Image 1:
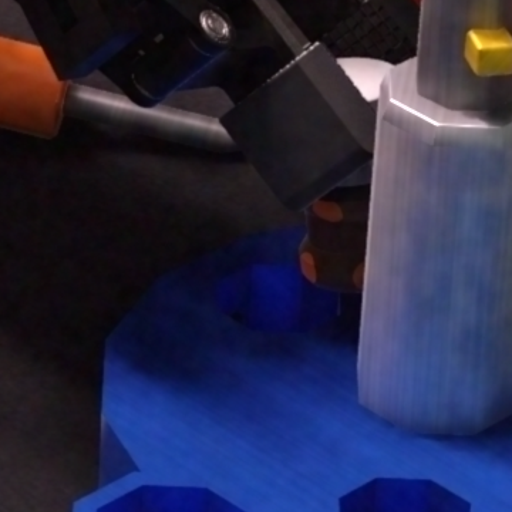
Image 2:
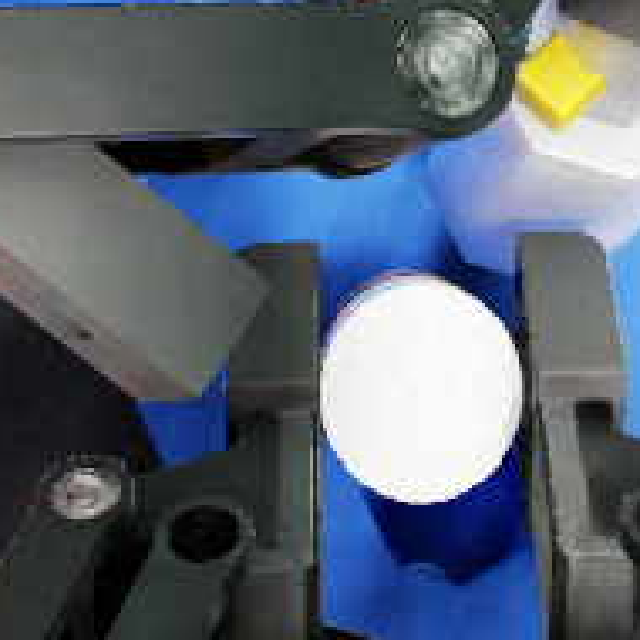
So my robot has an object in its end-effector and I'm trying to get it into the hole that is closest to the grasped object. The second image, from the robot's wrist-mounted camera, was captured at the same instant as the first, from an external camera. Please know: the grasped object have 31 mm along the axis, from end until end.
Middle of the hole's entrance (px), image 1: (278, 298)
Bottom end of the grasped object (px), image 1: (361, 270)
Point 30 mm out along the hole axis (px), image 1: (289, 126)
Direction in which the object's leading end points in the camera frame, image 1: [0.08, 0.89, 0.45]
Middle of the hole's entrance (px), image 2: (457, 480)
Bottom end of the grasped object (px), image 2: (407, 362)
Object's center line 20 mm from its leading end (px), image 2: (415, 379)
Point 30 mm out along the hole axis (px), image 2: (489, 456)
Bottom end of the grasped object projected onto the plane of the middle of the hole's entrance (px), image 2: (403, 369)
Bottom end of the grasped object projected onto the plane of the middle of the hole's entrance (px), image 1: (358, 302)

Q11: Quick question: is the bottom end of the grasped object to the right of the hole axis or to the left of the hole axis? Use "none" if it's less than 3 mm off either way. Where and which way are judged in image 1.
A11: Right

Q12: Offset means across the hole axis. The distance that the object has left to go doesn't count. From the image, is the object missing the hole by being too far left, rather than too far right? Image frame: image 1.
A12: No

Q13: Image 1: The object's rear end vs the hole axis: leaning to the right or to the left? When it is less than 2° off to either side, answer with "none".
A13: Left

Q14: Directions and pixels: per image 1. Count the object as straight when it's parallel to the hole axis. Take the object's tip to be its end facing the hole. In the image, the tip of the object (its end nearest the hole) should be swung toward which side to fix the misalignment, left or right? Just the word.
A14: left

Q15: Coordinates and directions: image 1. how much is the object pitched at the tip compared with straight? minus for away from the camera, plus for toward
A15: +6°

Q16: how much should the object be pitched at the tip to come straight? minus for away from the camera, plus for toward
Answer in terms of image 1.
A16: -6°

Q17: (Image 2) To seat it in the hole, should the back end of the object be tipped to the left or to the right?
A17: right

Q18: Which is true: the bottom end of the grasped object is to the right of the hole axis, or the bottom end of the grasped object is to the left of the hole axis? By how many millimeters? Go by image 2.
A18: 5.8 mm left
